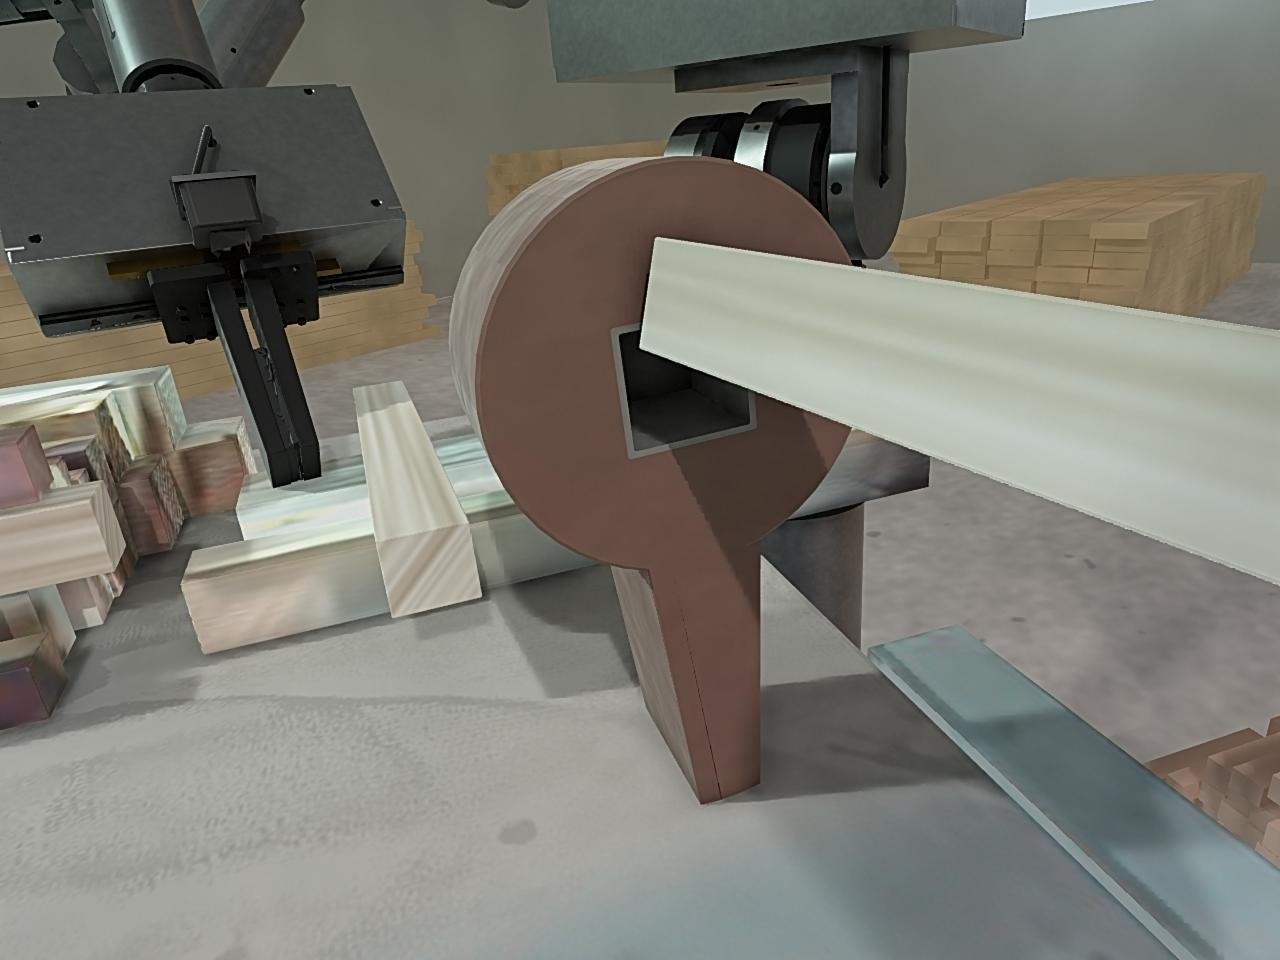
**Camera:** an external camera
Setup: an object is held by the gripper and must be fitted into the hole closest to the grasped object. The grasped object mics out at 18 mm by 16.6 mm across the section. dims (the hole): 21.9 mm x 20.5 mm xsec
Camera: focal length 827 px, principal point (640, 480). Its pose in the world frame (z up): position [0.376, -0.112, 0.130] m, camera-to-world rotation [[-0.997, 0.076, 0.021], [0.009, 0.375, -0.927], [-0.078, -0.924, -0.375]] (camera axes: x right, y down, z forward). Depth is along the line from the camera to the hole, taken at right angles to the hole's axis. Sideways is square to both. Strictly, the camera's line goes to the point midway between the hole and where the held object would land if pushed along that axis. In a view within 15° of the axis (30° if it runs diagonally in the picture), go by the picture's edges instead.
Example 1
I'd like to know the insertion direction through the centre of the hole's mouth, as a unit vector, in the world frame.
[0.31, -0.95, 0.00]

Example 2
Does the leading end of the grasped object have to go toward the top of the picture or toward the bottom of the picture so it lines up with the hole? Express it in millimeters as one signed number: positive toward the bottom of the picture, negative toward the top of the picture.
12.4

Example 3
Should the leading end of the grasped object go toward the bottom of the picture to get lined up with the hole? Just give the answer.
yes

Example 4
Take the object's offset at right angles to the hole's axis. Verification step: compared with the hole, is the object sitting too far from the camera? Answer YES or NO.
NO

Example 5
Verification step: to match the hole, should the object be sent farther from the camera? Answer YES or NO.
YES

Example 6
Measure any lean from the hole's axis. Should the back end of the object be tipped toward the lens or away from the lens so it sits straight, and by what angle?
Toward the lens, 11°

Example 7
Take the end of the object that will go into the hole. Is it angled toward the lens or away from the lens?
Toward the lens

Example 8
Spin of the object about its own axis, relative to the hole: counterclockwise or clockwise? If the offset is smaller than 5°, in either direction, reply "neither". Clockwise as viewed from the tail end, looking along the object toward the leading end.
clockwise

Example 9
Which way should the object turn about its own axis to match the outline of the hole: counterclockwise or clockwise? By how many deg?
counterclockwise, 17°

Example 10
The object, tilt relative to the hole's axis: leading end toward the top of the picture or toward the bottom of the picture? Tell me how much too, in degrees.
down, 5°

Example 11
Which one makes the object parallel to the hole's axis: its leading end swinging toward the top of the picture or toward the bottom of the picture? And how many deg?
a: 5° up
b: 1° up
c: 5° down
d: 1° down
a

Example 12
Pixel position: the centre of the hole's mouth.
(687, 381)

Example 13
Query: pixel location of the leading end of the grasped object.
(695, 298)

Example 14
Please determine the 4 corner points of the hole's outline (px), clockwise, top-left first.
(618, 334), (741, 309), (750, 424), (634, 452)

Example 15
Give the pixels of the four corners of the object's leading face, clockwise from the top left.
(654, 236), (749, 250), (731, 354), (638, 348)

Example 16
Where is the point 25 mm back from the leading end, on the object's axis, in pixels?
(801, 325)

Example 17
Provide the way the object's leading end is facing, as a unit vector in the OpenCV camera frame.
[-0.50, -0.31, 0.80]

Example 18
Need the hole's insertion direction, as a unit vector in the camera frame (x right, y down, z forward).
[-0.32, -0.33, 0.89]

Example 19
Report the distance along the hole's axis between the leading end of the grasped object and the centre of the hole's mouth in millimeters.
6.4 mm

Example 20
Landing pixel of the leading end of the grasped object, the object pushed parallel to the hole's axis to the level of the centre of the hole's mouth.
(680, 293)

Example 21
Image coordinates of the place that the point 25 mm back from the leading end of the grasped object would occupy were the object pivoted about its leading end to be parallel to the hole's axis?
(768, 325)
